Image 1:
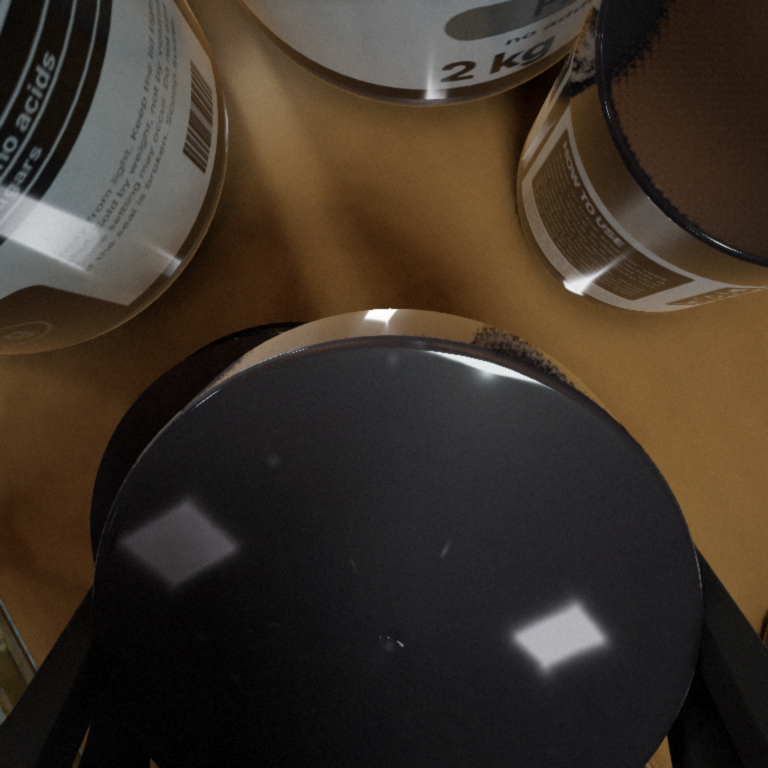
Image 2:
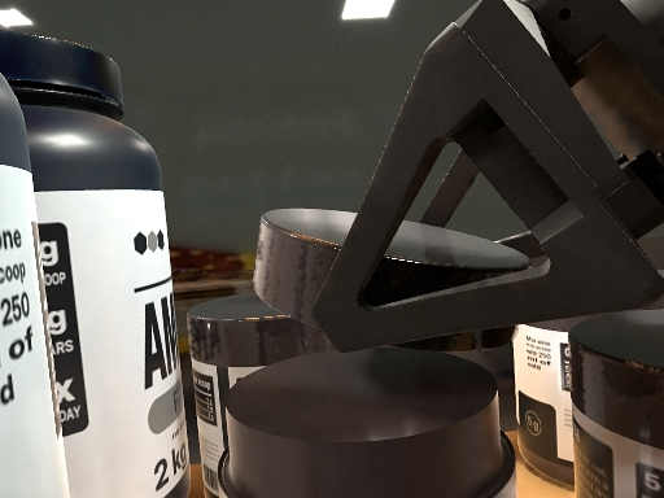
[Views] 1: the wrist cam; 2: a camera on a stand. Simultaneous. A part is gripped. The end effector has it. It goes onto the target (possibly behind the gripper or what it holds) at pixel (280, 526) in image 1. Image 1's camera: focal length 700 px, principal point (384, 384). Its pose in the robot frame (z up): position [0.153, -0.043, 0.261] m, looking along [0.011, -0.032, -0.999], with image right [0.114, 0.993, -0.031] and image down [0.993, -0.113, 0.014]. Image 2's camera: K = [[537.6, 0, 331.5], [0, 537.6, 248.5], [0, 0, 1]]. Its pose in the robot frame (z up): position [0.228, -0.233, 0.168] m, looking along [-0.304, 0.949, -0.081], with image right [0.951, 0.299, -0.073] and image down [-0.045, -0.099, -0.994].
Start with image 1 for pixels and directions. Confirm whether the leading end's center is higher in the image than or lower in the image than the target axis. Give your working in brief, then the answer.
Leading end at (395, 557), target at (280, 526)
Gap along the axis ≈ 21.8 mm
Pushed straight on, it lands at (397, 531)
Its miss has a component of 3.5 px down in the image
Scale that way ≈ 4.63 px/mm
Offset = 3.5 / 4.63 = 0.8 mm
So: Lower
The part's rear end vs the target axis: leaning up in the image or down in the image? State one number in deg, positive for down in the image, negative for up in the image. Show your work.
Leading end at (395, 557)
20 mm back along its center line: (393, 621)
If it were straight, that would be at (394, 591)
The difference has a component of 32.0 px down in the image
At about 6.39 px/mm, that's 32.0 / 6.39 = 5.0 mm
Its rear end leans asin(5.0 / 20) = 14° that way, so its leading end points up in the image
So: 14
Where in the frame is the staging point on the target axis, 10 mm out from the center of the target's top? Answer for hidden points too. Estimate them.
(271, 537)
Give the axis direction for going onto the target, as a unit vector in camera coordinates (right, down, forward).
[0.03, -0.01, 1.00]
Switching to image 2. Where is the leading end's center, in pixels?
(382, 300)
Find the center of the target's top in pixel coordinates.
(359, 383)
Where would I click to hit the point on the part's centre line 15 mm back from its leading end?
(390, 259)
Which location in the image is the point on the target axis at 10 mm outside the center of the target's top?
(357, 352)
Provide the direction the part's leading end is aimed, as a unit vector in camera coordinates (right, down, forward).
[-0.16, 0.97, 0.19]
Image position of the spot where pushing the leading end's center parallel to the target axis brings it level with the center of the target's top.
(386, 360)
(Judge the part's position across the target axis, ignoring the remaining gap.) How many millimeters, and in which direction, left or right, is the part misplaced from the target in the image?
9.6 mm, right
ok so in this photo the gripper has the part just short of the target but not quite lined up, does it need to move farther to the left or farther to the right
farther to the left
